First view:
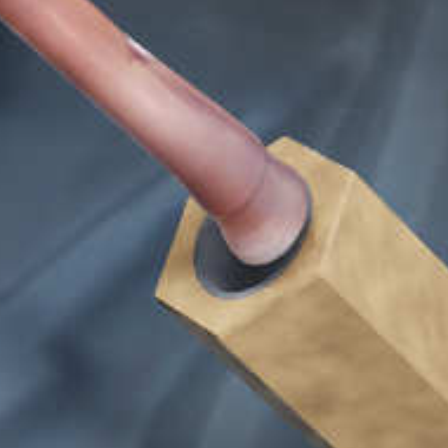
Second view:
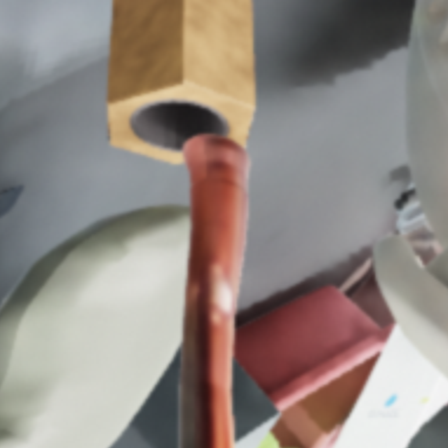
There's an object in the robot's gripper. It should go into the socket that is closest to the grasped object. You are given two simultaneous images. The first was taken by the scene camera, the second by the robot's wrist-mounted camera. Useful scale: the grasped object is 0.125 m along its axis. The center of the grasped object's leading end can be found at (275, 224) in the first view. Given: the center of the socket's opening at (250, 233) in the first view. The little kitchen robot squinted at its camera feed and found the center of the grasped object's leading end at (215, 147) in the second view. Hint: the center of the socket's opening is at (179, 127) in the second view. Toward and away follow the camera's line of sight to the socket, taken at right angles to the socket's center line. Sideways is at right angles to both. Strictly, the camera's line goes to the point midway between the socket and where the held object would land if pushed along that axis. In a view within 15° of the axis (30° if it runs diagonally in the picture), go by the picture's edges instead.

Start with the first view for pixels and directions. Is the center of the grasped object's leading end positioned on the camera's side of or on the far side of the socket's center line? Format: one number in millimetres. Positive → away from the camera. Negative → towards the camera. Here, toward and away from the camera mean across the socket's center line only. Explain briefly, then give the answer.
The first view: leading end at (275, 224), socket at (250, 233)
The second view: leading end at (215, 147), socket at (179, 127)
Let g be the gap along the axis, d the offset away from the first view's camera, and s the offset downward in the first view
s ≈ -2.4 mm
In the first view it looks -1.1 mm out along the axis: 0.8 g + 0.6 d = -1.1
In the second view it looks 3.1 mm out along the axis: 0.86 g - 0.34 d + 0.39 s = 3.1
Solving: g = 2.6 mm, d = -5.3 mm
Answer: -5.3
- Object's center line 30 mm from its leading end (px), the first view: (91, 45)
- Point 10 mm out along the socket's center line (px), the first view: (192, 177)
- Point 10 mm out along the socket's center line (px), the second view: (178, 184)
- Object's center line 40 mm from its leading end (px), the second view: (213, 401)
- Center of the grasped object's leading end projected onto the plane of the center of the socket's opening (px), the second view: (215, 133)
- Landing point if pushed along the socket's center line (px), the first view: (290, 239)

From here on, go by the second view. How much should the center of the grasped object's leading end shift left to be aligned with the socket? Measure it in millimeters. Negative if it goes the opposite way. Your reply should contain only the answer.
5.5

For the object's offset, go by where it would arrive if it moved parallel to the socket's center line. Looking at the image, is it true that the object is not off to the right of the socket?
No
